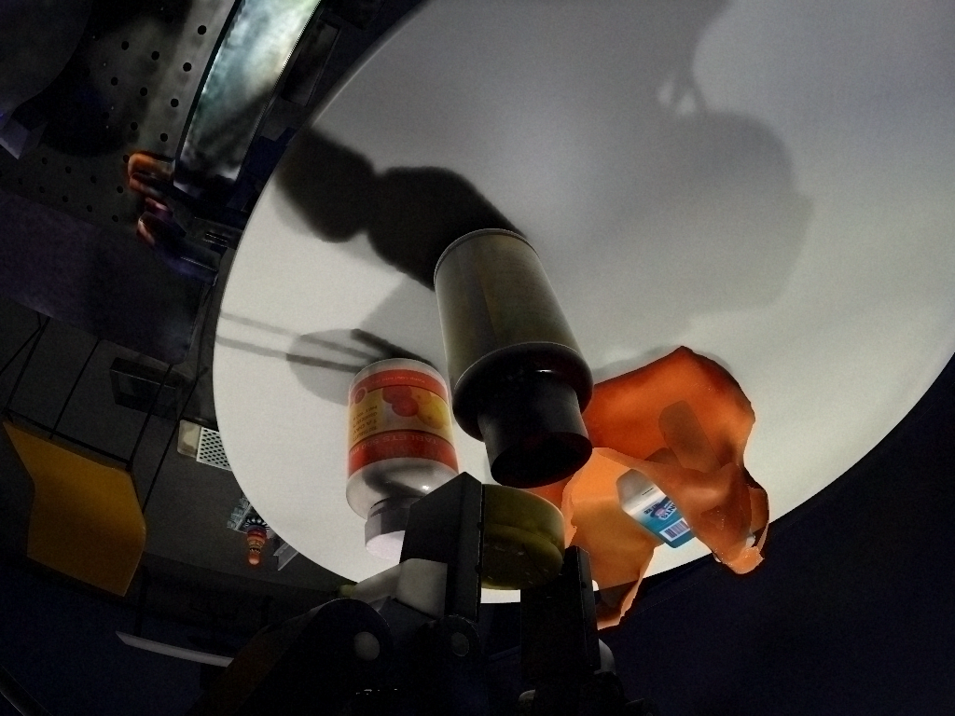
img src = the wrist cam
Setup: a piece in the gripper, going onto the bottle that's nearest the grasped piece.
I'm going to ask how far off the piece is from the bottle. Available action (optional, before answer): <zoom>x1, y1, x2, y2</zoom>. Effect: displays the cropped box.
<zoom>340, 330, 670, 660</zoom>
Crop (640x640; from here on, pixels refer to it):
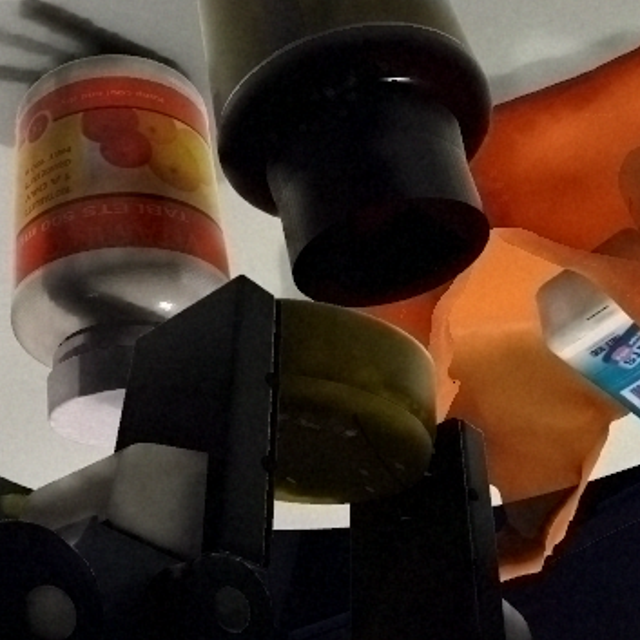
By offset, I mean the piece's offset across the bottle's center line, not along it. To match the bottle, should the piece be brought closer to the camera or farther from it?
Farther
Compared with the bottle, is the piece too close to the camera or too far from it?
Too close
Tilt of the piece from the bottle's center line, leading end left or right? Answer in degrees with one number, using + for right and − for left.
17
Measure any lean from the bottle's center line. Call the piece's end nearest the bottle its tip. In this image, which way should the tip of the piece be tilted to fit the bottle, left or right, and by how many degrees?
Left, 17 degrees
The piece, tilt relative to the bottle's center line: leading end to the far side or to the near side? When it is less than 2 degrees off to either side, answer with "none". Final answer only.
far side
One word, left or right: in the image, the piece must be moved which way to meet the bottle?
right
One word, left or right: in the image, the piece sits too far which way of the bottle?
left
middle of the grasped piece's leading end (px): [299, 369]
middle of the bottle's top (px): [392, 257]
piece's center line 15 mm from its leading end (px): [285, 461]
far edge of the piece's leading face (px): [316, 423]
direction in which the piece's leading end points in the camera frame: [0.15, -0.67, 0.73]
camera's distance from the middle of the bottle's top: 14.3 cm
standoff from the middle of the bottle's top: 17 mm
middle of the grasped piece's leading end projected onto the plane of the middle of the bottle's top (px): [281, 272]
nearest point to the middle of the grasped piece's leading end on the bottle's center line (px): [418, 350]
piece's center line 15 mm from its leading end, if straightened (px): [318, 462]
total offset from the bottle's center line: 18 mm
